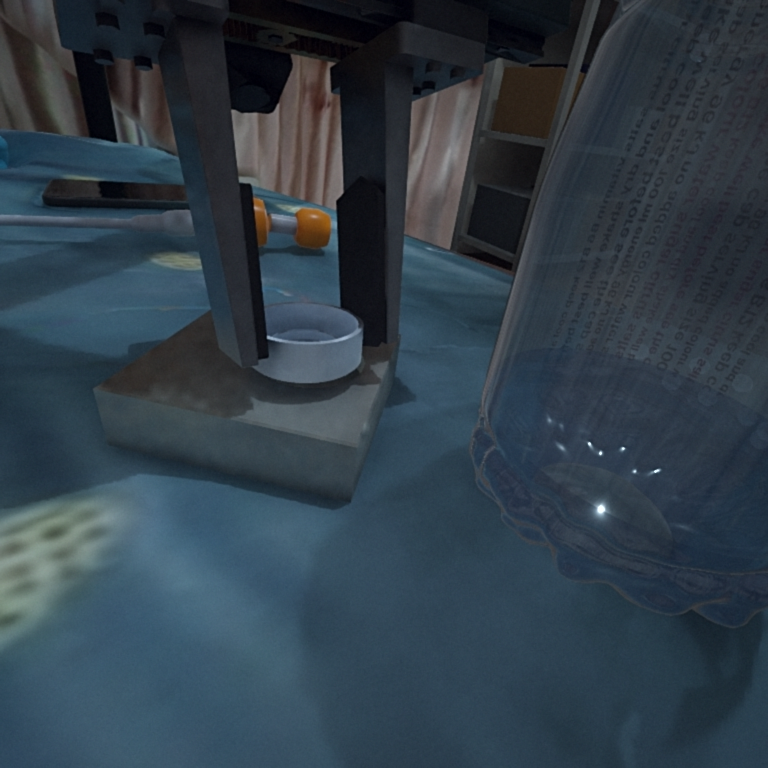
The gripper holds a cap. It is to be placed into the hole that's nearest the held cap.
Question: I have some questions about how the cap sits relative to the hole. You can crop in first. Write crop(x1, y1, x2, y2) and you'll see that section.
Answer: crop(200, 270, 430, 500)
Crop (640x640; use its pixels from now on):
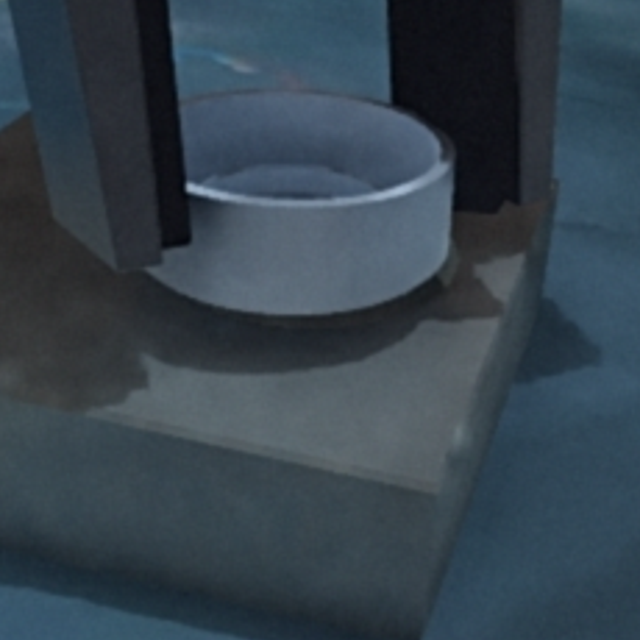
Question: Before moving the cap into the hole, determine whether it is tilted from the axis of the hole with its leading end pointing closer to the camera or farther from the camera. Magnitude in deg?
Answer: closer, 3°
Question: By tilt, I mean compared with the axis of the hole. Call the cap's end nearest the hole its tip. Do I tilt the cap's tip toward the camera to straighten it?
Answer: No.
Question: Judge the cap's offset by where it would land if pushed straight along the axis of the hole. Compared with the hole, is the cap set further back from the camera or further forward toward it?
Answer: Further forward
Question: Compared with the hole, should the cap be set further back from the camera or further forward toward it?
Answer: Further back
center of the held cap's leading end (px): x=292, y=244
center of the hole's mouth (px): x=306, y=245
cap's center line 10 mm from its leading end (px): x=293, y=159
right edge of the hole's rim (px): x=457, y=252
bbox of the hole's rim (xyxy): [148, 178, 457, 328]
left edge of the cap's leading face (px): x=131, y=240
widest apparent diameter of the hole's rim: 310 px
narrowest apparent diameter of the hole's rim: 148 px
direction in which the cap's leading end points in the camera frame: [-0.09, 0.88, 0.47]
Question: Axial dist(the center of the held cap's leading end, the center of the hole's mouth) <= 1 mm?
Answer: no
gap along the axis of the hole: 5 mm
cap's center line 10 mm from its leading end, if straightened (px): x=295, y=161
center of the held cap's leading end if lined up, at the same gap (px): x=307, y=211
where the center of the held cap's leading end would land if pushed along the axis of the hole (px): x=291, y=280
